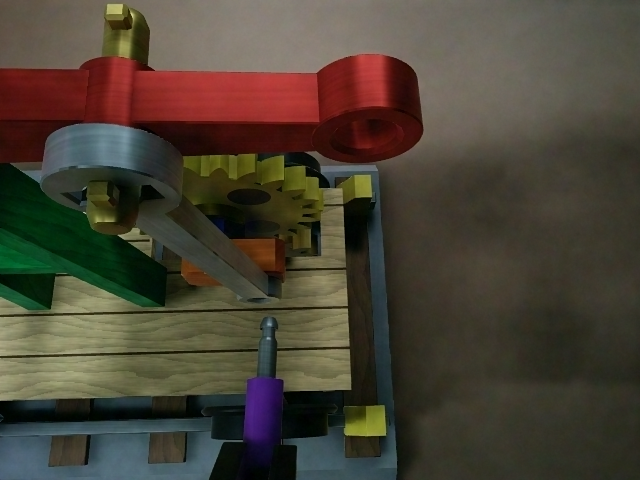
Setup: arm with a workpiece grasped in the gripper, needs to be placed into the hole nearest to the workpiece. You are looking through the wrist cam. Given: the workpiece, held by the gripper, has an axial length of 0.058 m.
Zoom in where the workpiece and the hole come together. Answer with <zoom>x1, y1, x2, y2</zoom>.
<zoom>180, 260, 340, 420</zoom>
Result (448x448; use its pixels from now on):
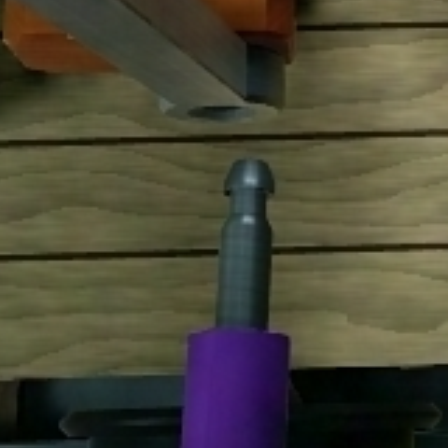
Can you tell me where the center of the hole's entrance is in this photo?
[221, 112]
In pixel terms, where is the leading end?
[251, 163]
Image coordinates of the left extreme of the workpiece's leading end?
[228, 162]
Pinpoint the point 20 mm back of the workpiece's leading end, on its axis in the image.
[240, 338]
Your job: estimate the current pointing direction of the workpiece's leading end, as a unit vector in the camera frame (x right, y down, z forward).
[0.02, -0.92, 0.40]
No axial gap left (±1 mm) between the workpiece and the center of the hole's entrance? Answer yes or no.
no
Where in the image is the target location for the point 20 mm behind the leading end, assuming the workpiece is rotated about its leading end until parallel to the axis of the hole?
[251, 340]
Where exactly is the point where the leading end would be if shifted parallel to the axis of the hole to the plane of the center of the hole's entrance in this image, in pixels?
[251, 109]
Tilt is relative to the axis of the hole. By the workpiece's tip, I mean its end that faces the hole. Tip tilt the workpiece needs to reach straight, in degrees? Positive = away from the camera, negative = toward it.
-6°
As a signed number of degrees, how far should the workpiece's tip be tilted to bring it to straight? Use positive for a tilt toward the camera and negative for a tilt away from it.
+6°
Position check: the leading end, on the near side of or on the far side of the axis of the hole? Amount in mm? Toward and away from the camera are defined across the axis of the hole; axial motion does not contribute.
2 mm to the near side
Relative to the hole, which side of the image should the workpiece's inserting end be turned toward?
Left
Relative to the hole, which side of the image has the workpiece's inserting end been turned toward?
Right
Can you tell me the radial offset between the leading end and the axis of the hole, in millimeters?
4
